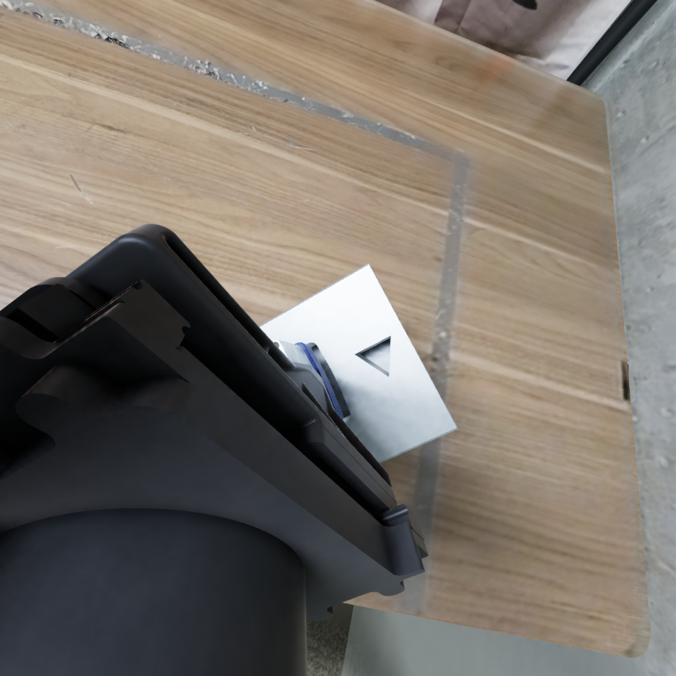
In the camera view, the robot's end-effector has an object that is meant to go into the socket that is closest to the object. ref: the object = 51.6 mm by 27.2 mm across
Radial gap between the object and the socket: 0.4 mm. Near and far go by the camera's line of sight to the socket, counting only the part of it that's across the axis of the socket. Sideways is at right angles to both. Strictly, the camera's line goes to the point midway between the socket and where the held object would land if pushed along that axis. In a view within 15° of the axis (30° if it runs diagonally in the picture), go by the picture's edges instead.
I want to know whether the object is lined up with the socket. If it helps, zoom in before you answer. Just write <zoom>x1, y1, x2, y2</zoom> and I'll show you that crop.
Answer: <zoom>220, 270, 410, 460</zoom>
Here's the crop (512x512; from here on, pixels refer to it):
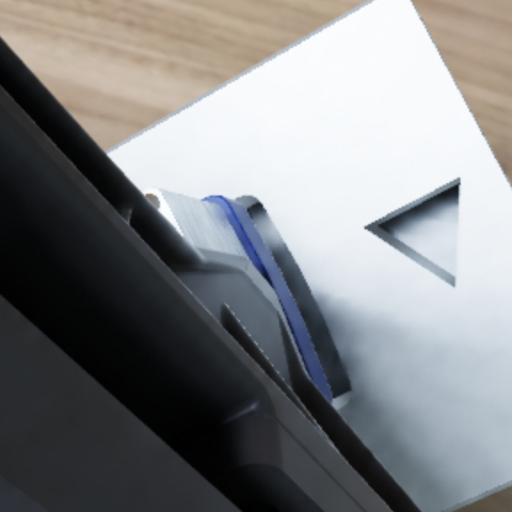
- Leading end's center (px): (242,322)
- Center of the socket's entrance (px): (256,316)
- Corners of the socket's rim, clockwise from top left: (157,241), (259,185), (363,396), (254,448)
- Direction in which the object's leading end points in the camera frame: [0.28, 0.14, 0.95]
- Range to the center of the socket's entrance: 19.0 cm
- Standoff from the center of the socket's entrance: 5.9 mm
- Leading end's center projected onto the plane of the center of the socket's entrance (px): (250,319)
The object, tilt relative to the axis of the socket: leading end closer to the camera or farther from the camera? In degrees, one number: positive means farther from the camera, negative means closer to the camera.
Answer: -1
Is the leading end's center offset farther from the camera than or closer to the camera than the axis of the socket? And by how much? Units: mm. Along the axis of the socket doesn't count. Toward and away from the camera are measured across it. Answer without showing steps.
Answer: Farther, 1.7 mm
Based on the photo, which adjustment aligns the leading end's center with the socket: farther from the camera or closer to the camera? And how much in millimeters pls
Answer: Closer, 1.7 mm
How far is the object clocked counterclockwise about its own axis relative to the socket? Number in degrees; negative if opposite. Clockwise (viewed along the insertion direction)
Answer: +1
